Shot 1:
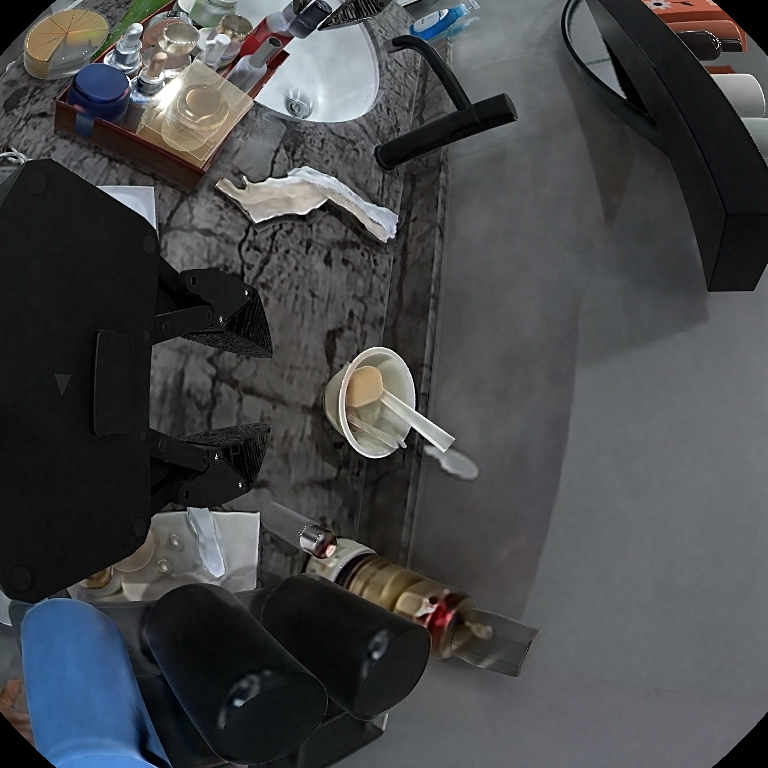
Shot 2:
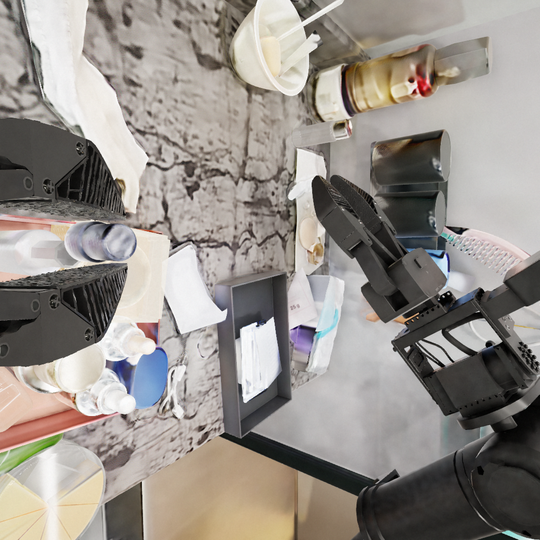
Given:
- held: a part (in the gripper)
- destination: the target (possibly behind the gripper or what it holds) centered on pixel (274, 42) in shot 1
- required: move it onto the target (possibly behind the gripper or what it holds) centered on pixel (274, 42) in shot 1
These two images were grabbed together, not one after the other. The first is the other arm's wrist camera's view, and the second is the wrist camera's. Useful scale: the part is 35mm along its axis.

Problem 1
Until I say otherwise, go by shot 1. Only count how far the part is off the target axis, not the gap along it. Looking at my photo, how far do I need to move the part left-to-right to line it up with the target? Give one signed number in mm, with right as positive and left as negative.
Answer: -7.1 mm

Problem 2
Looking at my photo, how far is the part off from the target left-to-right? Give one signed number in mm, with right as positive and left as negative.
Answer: +7.1 mm

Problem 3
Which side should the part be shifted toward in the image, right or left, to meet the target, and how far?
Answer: Left, 7.1 mm

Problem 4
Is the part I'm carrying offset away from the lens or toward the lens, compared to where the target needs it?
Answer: It's offset away from the lens.
